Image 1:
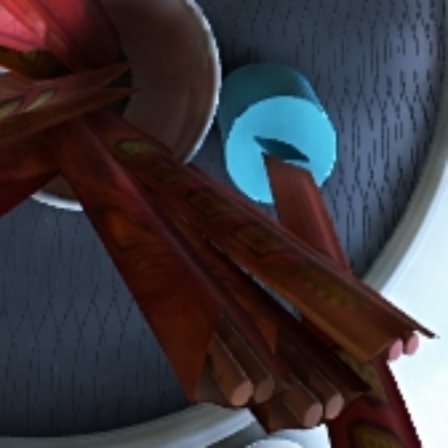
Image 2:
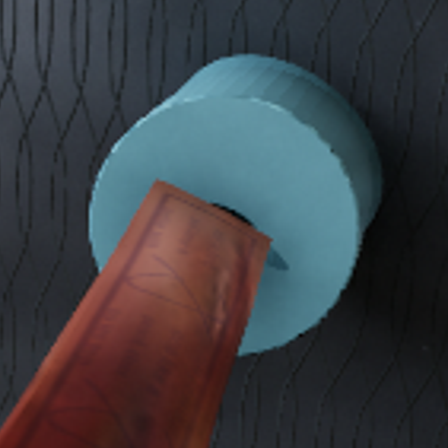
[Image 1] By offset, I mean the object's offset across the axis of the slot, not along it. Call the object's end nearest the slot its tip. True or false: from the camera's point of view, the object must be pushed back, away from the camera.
False

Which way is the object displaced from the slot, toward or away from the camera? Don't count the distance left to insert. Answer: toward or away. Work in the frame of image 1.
away

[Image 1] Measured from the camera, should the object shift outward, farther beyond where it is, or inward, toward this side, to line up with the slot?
Inward

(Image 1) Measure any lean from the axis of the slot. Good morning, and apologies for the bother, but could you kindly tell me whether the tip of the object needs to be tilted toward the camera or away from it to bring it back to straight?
Toward

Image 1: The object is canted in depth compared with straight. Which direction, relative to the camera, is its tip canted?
Away from the camera

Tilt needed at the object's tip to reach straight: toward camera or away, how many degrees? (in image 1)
Toward, 5°
